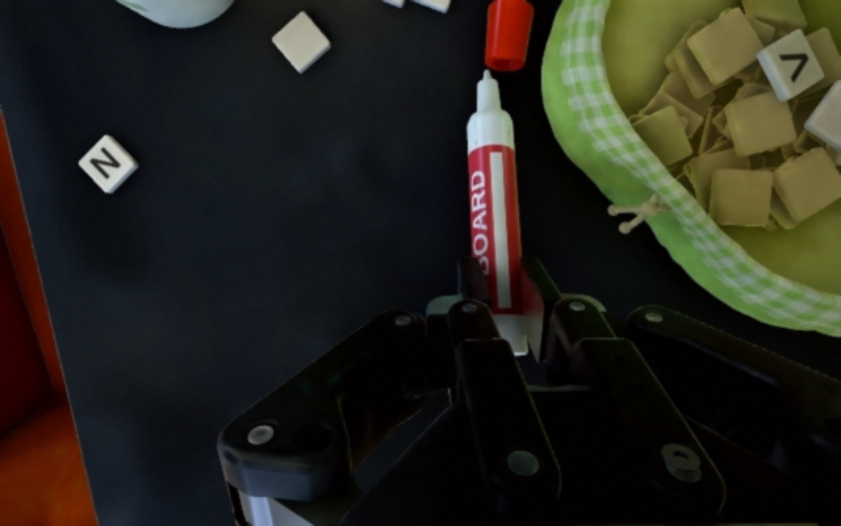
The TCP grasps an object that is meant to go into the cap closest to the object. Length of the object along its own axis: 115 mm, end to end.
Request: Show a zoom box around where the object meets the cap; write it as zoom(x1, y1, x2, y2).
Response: zoom(420, 40, 560, 180)
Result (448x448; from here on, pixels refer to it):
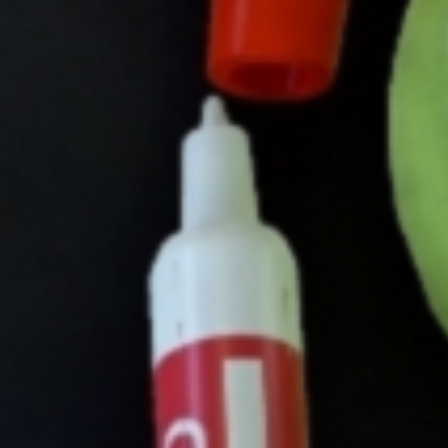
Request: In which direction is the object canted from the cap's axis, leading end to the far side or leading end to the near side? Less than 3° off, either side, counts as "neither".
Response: Far side
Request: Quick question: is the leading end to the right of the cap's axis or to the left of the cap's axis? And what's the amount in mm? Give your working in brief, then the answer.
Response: Leading end at (213, 100), cap at (270, 78)
Gap along the axis ≈ 4.5 mm
Pushed straight in, it lands at (217, 64)
Its miss has a component of 54.2 px left
Scale that way ≈ 7.83 px/mm
Offset = 54.2 / 7.83 = 6.9 mm
Answer: Left, 6.9 mm
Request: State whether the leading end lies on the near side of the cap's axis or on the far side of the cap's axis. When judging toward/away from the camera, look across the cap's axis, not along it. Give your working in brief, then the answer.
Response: Leading end at (213, 100), cap at (270, 78)
Gap along the axis ≈ 4.5 mm
Pushed straight in, it lands at (217, 64)
Its miss has a component of 10.5 px to the near side
Scale that way ≈ 3.01 px/mm
Offset = 10.5 / 3.01 = 3.5 mm
Answer: Near side
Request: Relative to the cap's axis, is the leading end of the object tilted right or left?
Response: Left
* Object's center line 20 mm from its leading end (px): (220, 238)
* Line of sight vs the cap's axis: 69°
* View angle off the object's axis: 54°
